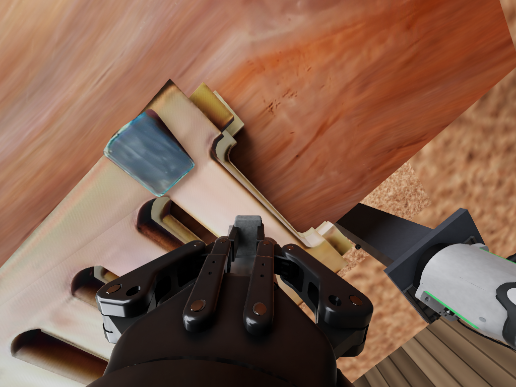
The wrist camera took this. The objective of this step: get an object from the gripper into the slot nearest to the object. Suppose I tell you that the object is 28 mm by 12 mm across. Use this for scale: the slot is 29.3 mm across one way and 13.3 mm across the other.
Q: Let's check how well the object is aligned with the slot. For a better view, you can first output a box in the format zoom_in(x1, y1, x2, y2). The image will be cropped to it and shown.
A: zoom_in(200, 170, 300, 270)
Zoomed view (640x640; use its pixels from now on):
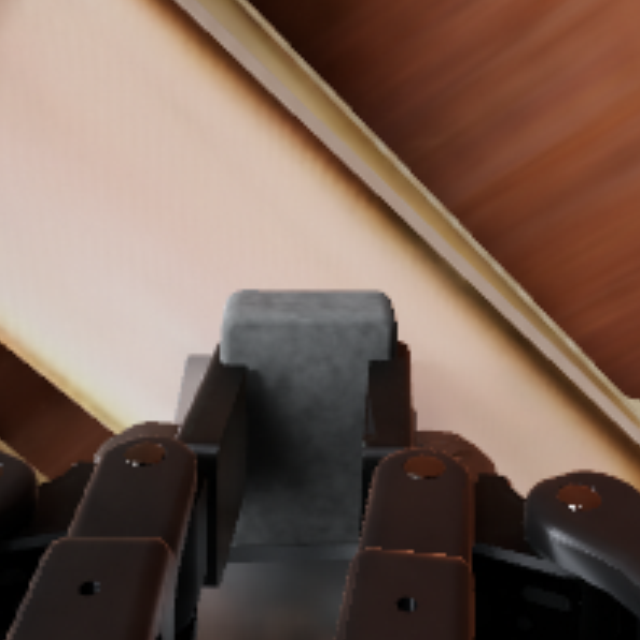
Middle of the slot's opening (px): (305, 535)
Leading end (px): (305, 528)
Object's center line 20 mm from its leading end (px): (307, 423)
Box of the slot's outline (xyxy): [217, 510, 395, 563]
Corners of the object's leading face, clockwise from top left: (227, 509), (380, 506), (386, 548), (222, 551)
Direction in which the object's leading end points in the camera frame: [-0.03, 0.97, 0.23]
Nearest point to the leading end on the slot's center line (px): (305, 530)
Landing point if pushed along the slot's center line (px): (305, 533)

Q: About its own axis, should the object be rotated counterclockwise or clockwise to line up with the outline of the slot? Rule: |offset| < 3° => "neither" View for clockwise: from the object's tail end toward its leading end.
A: neither

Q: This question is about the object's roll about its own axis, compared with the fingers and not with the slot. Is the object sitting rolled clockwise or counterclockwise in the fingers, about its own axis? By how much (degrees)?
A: 6° counterclockwise
